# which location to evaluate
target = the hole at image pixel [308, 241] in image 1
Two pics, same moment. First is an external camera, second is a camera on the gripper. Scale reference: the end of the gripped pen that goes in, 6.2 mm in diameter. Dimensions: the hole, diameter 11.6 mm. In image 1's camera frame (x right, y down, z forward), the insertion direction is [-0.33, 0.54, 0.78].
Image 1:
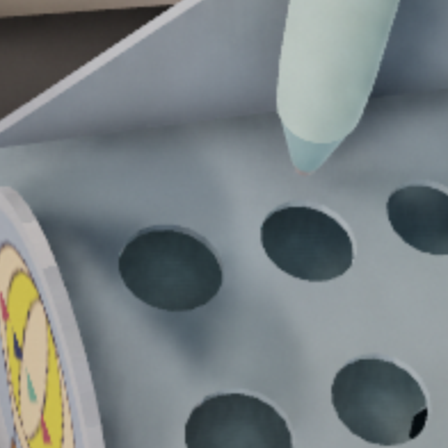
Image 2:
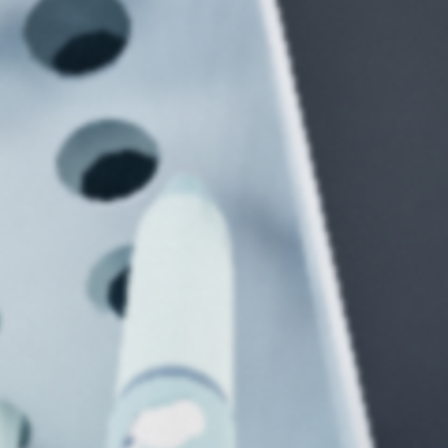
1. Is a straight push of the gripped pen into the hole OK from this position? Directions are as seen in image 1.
No. Tilt the gripped pen's tail end 4° right and 11° to the far side, pivoting on its leading end. Move the gripped pen 3.7 mm right and 7.5 mm to the near side. Then guide it straight in.
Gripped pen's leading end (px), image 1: [304, 168]
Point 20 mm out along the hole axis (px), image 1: [353, 134]
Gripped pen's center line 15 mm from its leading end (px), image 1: [320, 100]
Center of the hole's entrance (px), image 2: [108, 163]
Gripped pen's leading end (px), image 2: [186, 178]
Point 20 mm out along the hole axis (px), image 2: [124, 268]
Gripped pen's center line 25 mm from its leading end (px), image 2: [180, 284]
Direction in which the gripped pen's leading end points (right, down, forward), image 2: [0.04, -0.34, 0.94]
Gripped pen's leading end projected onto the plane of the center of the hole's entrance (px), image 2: [182, 161]
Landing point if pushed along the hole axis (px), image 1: [297, 185]
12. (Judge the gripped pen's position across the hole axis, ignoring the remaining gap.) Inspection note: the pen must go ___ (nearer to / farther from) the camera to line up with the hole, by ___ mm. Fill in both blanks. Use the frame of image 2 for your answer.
Nearer to, 1.6 mm
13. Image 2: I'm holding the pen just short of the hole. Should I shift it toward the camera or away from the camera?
I should shift it toward the camera.
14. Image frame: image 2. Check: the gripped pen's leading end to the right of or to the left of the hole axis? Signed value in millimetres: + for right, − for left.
+8.2
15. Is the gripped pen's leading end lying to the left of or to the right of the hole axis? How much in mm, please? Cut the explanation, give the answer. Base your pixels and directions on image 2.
8.2 mm right
